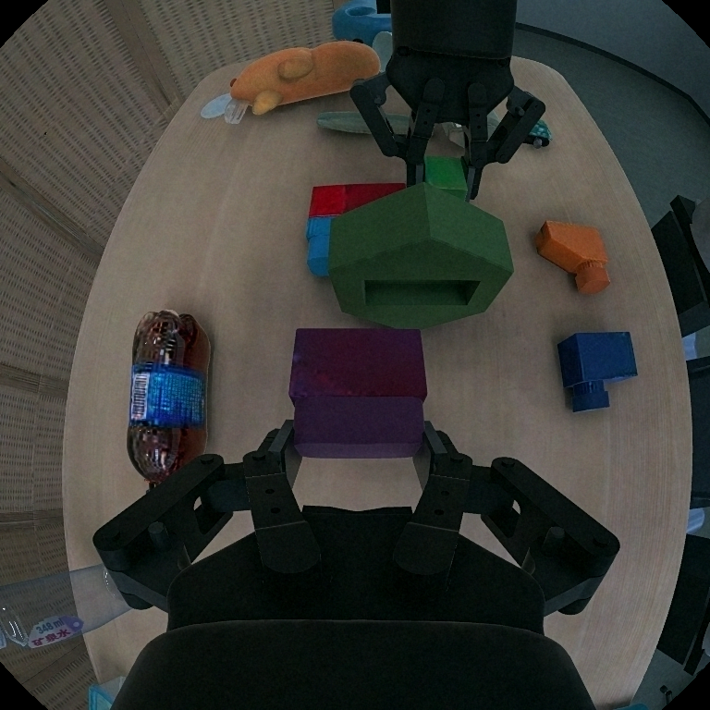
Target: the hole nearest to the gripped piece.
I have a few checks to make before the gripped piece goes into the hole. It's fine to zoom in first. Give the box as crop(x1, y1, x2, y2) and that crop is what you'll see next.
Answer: crop(210, 170, 590, 550)
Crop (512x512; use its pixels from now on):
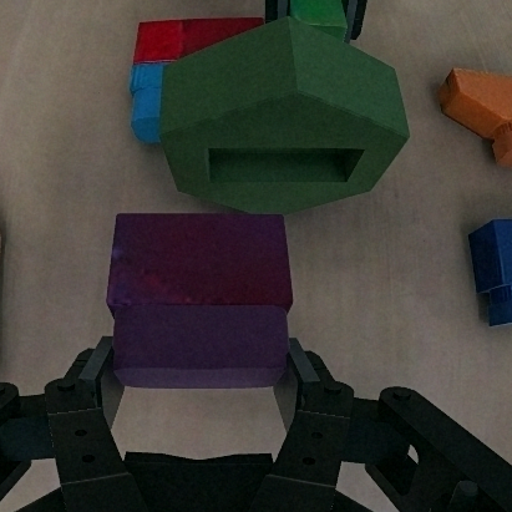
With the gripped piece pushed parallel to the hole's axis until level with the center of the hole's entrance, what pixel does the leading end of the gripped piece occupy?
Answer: (200, 162)
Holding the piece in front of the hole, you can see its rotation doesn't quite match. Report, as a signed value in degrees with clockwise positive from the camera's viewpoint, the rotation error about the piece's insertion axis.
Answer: +4.8 degrees
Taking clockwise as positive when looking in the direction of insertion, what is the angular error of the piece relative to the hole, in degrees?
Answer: 4.8°
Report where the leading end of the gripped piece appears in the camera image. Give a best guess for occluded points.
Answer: (199, 235)
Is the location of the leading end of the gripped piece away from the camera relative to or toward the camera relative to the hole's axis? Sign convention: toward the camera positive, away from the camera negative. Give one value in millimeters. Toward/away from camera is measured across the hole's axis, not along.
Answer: 4.9
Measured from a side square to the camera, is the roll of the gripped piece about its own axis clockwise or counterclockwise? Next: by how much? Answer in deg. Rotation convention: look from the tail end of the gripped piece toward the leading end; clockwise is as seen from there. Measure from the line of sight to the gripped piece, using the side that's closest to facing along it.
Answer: Clockwise, 0.4°
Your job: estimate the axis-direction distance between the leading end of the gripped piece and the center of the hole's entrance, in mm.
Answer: 31.6 mm
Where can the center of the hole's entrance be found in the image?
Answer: (282, 166)
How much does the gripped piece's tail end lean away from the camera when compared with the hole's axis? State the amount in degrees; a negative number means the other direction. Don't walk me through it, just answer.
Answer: -16.2
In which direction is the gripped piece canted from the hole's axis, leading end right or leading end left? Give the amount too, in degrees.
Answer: Left, 2.6°
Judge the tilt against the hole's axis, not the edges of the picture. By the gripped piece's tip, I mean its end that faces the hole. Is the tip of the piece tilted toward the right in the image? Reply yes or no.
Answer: no
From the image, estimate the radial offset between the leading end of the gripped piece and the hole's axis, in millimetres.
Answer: 34.7 mm
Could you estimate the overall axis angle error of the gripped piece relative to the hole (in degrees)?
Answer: 16.4°
